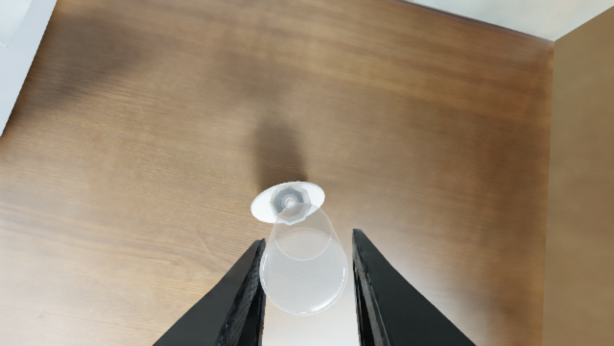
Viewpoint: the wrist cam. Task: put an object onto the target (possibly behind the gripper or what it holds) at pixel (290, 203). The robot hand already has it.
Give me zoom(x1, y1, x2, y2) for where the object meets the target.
zoom(250, 140, 420, 310)
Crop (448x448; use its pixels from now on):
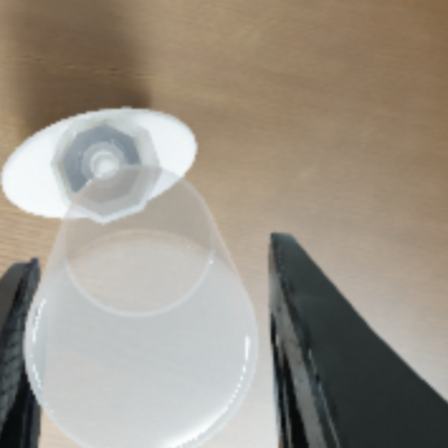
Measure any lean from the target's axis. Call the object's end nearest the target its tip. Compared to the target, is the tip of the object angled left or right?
Right.
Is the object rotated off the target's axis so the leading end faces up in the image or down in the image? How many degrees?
8° up
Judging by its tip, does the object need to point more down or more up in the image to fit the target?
down
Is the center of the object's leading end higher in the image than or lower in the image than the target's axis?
Lower
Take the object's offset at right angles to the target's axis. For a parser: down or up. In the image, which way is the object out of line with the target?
down
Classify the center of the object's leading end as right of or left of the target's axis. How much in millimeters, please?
5.9 mm right
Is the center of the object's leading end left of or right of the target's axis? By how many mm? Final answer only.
5.9 mm right
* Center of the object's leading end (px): (138, 240)
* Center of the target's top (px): (106, 166)
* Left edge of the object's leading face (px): (60, 240)
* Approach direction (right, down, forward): [-0.11, 0.11, 0.99]
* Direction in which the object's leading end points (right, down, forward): [-0.03, -0.03, 1.00]
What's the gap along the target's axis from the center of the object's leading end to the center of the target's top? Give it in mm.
Can't tell exactly when looking along the axis: about 6 to 20 mm. A side view would help.
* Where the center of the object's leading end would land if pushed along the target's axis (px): (131, 230)
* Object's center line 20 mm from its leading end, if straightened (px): (148, 258)
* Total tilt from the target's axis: 9°
